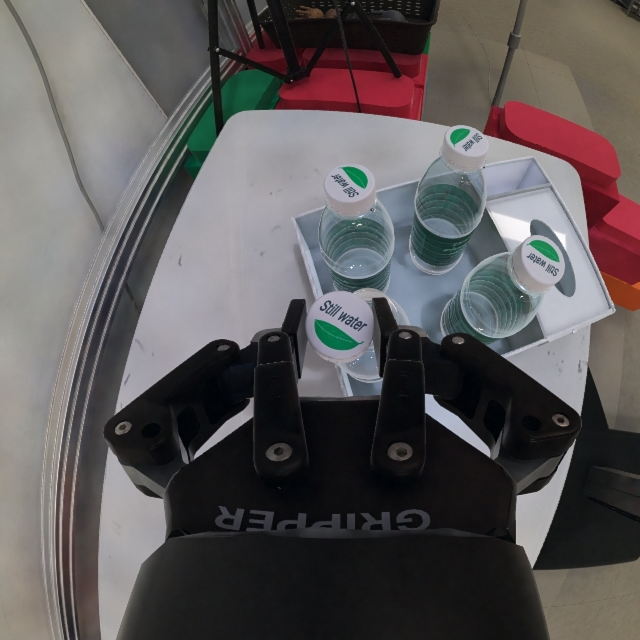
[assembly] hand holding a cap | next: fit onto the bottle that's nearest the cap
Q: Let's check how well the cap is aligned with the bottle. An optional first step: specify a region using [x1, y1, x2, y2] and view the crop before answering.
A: [260, 230, 450, 420]
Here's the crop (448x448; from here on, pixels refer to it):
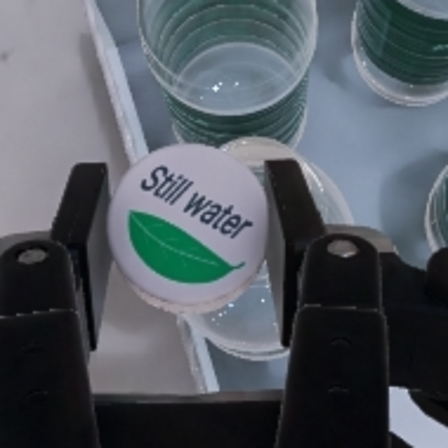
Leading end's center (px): [189, 235]
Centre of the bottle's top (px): [253, 190]
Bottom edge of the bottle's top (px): [255, 248]
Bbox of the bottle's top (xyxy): [196, 135, 311, 247]
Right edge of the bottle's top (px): [312, 188]
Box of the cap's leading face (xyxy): [112, 160, 267, 313]
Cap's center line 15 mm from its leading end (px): [188, 221]
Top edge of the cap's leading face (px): [188, 160]
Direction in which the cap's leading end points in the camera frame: [0.07, 0.21, 0.98]
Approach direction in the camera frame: [0.16, 0.23, 0.96]
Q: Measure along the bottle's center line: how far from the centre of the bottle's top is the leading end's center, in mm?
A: Unclear from nearly end-on: about 3 to 21 mm. A side view would settle it.
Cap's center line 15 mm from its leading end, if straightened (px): [181, 220]
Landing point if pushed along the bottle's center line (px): [192, 241]
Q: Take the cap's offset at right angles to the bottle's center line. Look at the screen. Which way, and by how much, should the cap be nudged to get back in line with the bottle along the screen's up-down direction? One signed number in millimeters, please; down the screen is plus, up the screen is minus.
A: -10.9 mm
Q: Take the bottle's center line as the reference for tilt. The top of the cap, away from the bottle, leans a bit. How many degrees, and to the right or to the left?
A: 5° to the right
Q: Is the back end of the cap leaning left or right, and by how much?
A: Right, 5°
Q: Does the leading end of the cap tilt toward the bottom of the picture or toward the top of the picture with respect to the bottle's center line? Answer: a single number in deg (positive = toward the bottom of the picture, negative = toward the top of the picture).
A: -1
